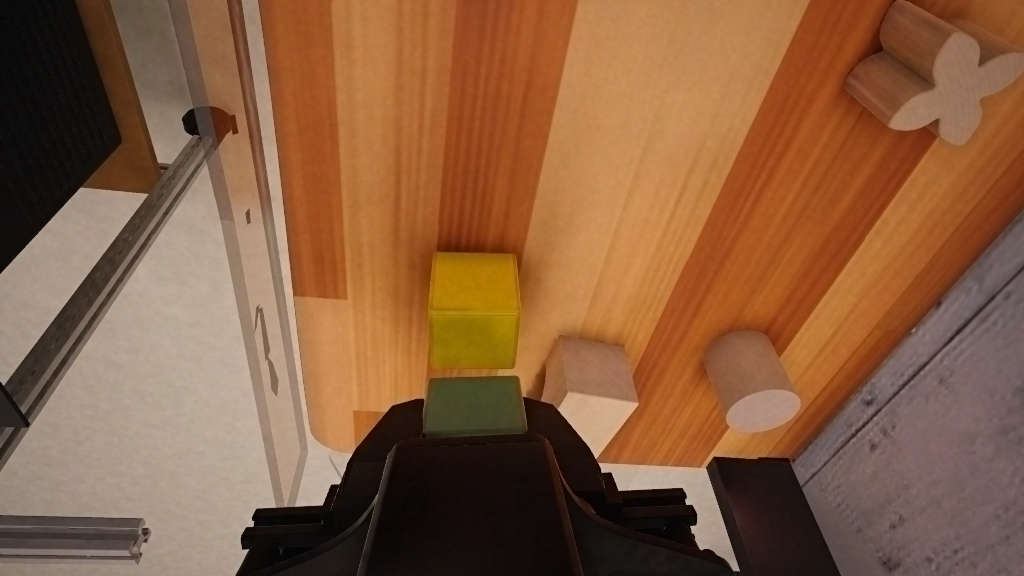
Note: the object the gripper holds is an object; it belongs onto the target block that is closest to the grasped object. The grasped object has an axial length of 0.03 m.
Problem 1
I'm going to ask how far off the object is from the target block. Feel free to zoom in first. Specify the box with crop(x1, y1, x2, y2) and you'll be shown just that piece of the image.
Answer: crop(360, 230, 610, 480)
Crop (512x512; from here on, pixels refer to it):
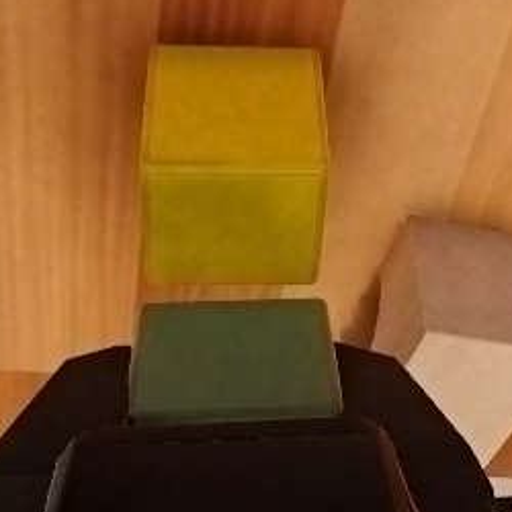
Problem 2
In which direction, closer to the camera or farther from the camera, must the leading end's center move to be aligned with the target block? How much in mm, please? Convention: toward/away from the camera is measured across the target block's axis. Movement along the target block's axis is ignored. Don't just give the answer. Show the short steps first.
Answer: Leading end at [234, 375], target block at [233, 231]
Gap along the axis ≈ 18.1 mm
Pushed straight on, it lands at [234, 283]
Its miss has a component of 51.8 px farther from the camera
Scale that way ≈ 4.07 px/mm
Offset = 51.8 / 4.07 = 12.7 mm
Answer: Closer, 12.7 mm
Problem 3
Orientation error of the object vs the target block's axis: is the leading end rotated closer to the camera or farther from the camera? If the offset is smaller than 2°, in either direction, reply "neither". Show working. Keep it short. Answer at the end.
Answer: If it were straight, the object would be seen about 55° from end-on
It's seen about 35° from end-on
Its back end leans 55 - 35 = 20° closer to the camera, so its leading end points farther from the camera
Answer: Farther
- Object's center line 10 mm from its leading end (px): [235, 416]
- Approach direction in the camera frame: [-0.05, -0.68, 0.73]
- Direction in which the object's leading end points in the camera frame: [-0.07, -0.38, 0.92]
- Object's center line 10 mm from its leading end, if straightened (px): [234, 433]
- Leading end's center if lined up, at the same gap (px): [233, 324]
